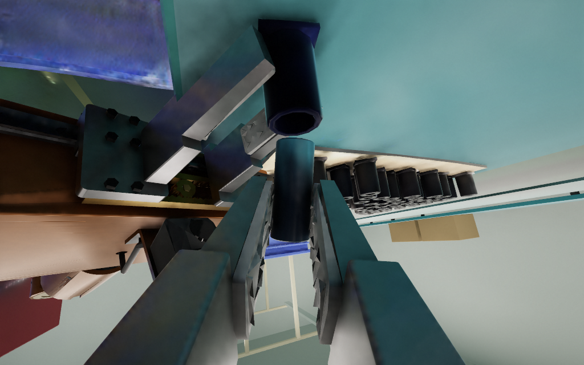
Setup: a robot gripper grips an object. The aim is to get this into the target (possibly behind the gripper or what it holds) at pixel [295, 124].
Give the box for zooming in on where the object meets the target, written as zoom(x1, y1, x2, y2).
zoom(210, 80, 410, 280)
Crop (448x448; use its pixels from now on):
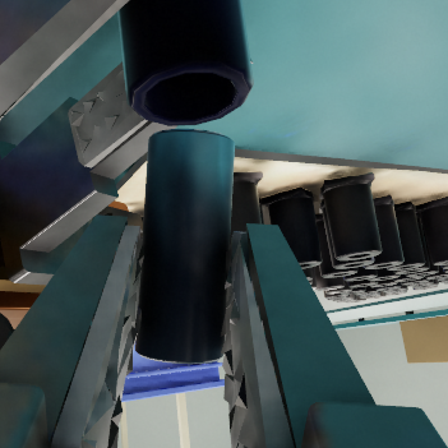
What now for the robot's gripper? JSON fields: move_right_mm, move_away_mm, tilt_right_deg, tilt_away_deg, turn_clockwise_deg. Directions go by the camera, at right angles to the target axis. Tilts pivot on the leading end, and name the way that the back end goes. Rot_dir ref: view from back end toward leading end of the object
{"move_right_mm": 0.5, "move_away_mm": 1.1, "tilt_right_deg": 10, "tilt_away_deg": -10, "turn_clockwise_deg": 0}
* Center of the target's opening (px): (190, 99)
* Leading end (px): (191, 139)
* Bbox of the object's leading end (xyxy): [148, 127, 235, 148]
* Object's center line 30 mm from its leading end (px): (179, 347)
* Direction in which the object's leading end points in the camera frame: [0.06, -1.00, 0.06]
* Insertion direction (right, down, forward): [-0.10, -0.97, 0.24]
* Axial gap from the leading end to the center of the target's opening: 7.0 mm
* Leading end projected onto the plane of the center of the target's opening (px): (187, 95)
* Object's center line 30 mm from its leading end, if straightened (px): (215, 350)
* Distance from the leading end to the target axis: 1.2 mm
